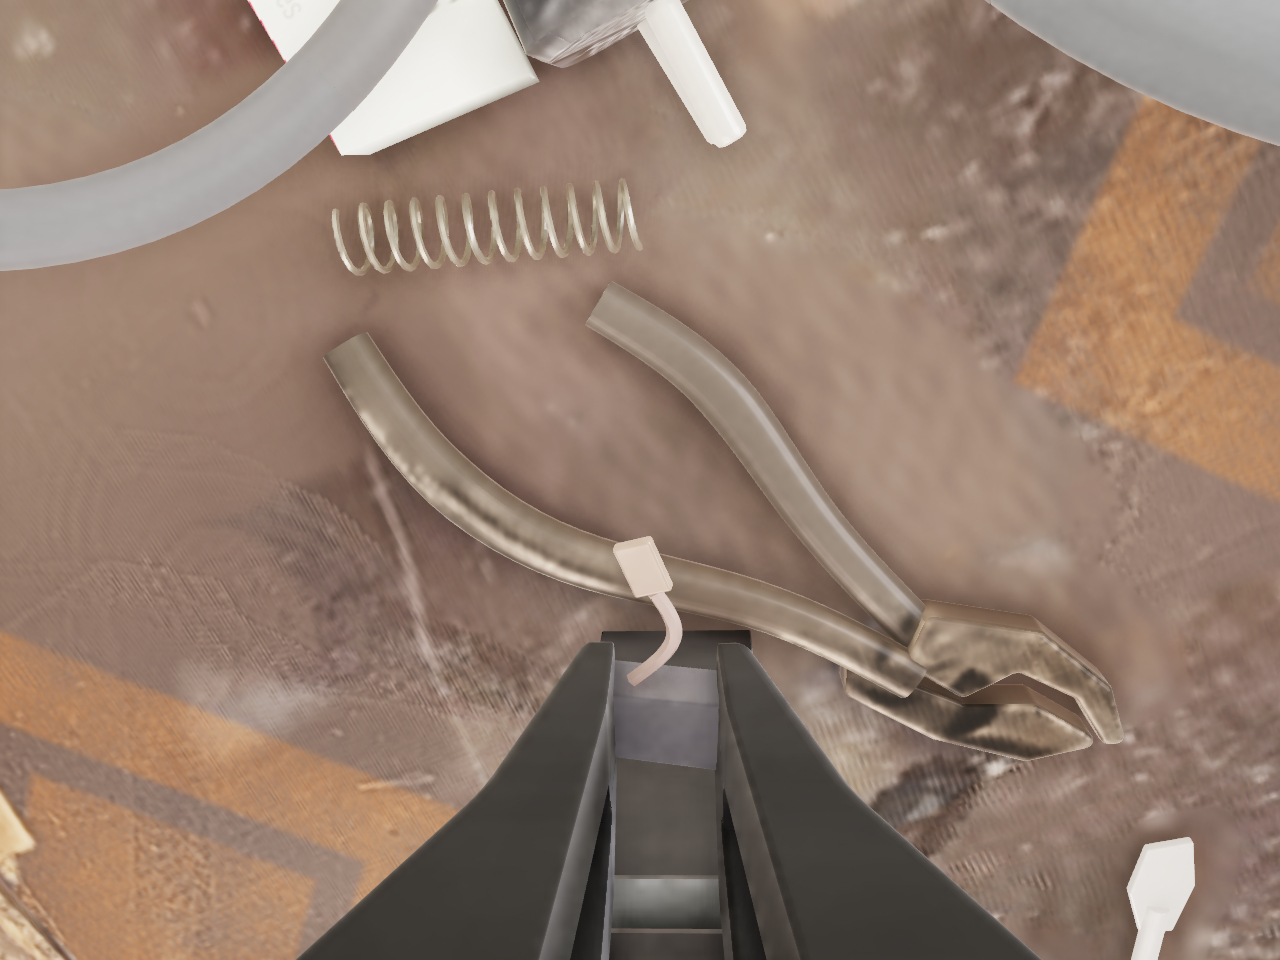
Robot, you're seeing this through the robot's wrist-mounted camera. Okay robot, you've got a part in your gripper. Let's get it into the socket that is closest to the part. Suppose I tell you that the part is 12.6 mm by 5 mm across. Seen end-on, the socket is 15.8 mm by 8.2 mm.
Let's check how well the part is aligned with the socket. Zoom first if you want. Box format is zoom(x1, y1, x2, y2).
zoom(350, 310, 1000, 960)
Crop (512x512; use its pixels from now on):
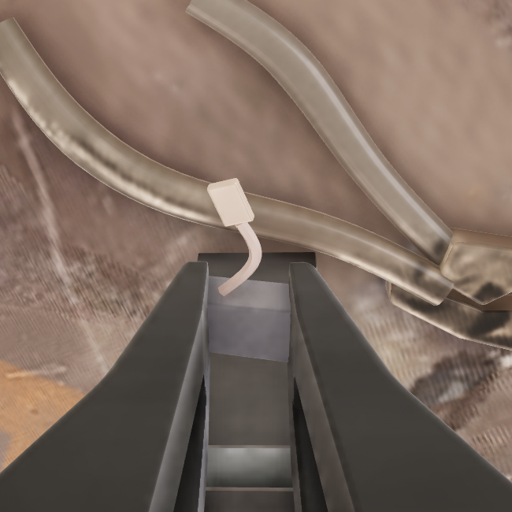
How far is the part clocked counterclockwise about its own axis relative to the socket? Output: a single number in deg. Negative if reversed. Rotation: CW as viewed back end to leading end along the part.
-8
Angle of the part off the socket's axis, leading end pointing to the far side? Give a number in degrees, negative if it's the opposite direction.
17
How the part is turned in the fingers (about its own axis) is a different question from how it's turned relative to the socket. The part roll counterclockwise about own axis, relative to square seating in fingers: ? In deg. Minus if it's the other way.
-9
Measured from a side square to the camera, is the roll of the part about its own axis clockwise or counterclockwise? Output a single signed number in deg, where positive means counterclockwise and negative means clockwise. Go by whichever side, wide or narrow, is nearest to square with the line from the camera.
-11
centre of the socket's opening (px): [254, 467]
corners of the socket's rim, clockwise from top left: [203, 448], [307, 448], [310, 487], [199, 487]
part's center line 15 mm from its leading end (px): [246, 265]
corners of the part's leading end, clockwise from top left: [209, 325], [295, 335], [291, 363], [202, 353]
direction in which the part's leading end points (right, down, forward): [0.04, 0.81, 0.58]
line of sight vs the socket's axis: 50°
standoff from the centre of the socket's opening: 21.0 mm
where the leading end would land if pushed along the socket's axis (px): [253, 468]
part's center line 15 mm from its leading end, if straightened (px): [246, 246]
